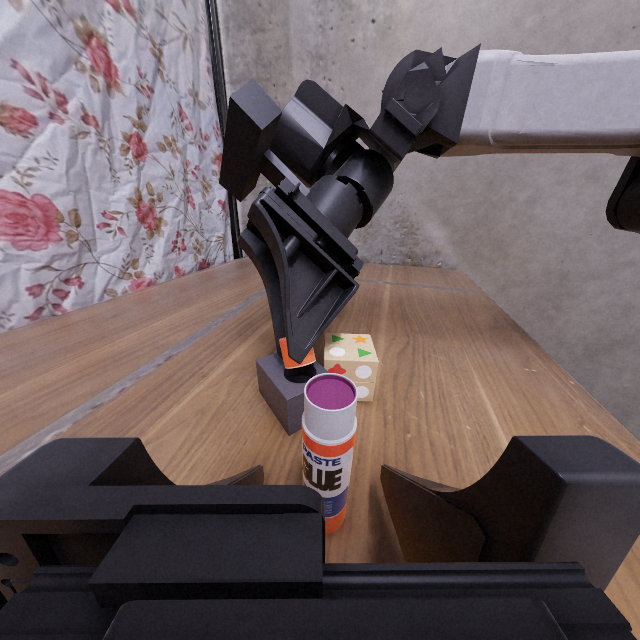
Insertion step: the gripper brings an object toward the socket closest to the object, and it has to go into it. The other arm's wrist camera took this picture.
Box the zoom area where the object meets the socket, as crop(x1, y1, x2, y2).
crop(250, 320, 350, 420)
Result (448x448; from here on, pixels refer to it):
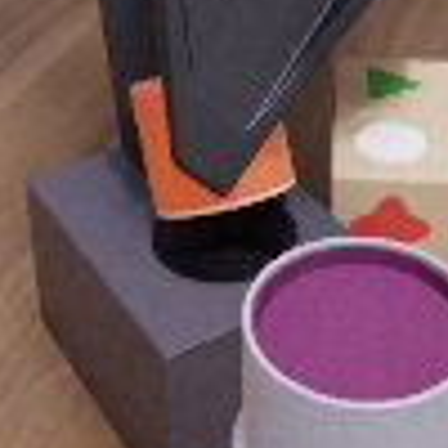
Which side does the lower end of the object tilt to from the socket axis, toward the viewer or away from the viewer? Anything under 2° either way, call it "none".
Toward
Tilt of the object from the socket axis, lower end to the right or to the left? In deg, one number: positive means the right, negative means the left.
11
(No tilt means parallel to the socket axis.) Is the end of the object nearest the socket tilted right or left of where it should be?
right
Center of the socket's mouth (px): (225, 233)
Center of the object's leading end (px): (226, 197)
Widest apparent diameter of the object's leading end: 142 px
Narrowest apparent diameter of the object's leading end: 24 px
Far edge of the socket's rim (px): (224, 189)
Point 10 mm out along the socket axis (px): (224, 192)
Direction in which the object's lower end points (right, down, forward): [0.22, 0.98, 0.01]
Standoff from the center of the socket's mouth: 0.008 m
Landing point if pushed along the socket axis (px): (227, 231)
